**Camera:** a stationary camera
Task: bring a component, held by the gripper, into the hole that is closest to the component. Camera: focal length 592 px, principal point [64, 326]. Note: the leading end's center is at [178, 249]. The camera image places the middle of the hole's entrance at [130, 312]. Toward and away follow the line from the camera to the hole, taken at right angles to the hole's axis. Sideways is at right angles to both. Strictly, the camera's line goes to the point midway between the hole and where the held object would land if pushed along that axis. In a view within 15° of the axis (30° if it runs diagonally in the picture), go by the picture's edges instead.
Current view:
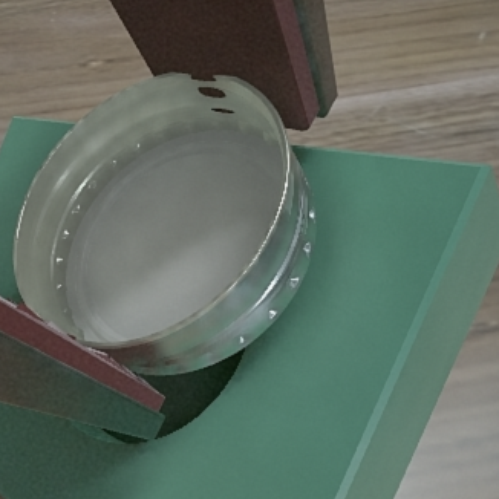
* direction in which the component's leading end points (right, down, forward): [0.57, 0.34, 0.74]
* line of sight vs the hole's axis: 38 degrees
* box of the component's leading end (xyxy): [69, 133, 318, 377]
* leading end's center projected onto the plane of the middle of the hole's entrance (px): [195, 260]
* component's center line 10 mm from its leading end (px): [145, 215]
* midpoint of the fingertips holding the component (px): [171, 238]
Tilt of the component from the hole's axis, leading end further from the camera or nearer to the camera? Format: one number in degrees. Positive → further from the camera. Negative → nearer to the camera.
0
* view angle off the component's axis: 38 degrees
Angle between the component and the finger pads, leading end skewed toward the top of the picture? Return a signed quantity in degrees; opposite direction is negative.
0
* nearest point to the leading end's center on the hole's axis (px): [111, 304]
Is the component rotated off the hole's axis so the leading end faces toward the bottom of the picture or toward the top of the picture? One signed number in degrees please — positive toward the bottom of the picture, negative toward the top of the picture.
8
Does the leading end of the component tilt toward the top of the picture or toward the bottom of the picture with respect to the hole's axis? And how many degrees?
down, 8 degrees
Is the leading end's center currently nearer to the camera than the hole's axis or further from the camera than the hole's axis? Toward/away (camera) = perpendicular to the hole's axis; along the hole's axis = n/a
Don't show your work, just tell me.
nearer
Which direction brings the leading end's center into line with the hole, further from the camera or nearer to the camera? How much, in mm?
further, 6.0 mm
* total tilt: 8 degrees
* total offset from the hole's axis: 13.2 mm
